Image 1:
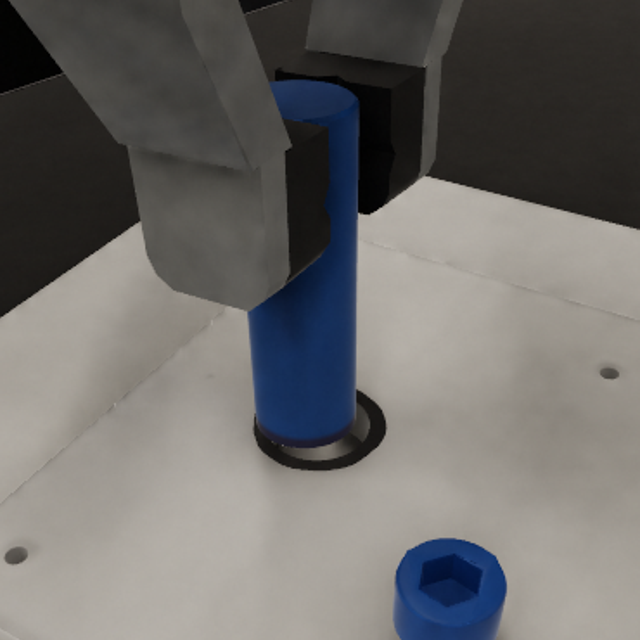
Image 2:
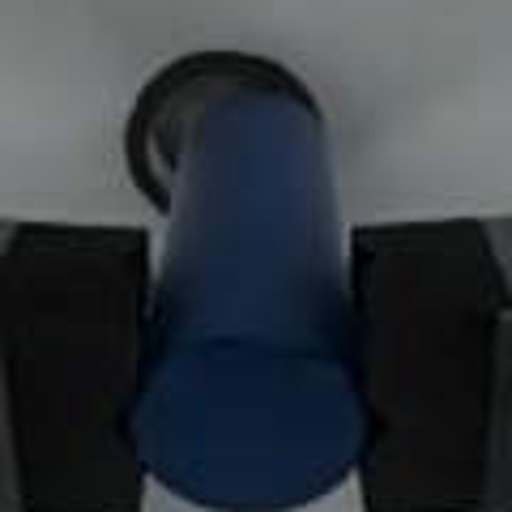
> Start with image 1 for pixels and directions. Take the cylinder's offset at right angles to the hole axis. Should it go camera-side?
No.

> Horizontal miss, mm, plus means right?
-2.0 mm

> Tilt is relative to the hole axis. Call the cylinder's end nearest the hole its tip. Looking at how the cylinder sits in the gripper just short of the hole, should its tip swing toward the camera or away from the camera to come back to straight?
Its tip should swing 4° away from the camera.
